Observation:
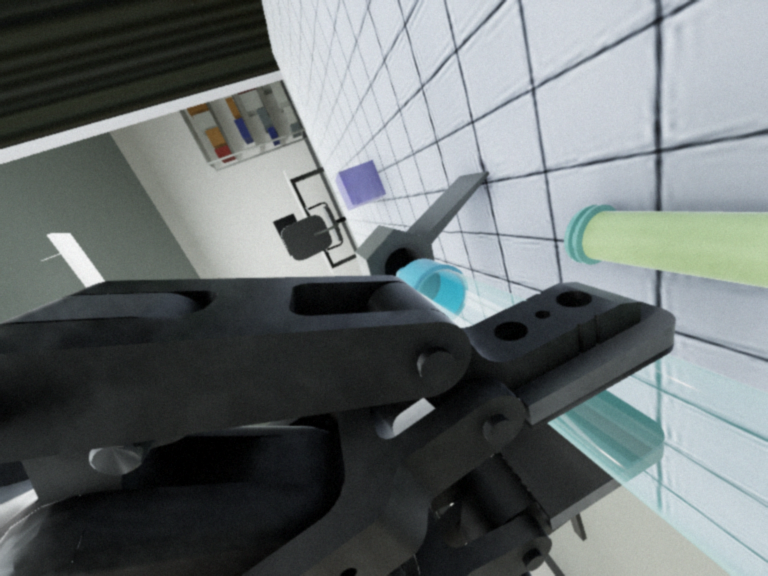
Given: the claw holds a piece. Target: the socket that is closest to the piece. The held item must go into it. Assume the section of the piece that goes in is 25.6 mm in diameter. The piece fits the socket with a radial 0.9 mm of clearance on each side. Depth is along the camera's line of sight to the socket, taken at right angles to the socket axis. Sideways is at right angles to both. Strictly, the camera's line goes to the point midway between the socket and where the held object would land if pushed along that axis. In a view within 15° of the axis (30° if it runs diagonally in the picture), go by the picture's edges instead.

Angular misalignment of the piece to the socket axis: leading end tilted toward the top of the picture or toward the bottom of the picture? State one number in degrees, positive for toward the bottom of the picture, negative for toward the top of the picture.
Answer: 1.1
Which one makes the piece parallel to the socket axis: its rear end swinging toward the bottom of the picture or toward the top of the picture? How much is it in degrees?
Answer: Down, 1.1 degrees
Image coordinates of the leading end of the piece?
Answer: (403, 275)
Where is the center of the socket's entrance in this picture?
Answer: (403, 267)
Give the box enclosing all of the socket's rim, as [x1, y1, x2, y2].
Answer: [384, 247, 422, 287]
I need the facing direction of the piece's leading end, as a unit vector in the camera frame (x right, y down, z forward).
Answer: [-0.33, -0.27, 0.90]
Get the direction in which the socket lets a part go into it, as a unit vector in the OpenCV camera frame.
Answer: [-0.31, -0.28, 0.91]
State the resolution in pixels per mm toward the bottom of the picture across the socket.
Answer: 1.5
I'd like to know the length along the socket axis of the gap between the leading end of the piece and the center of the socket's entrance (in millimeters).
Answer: 4 mm
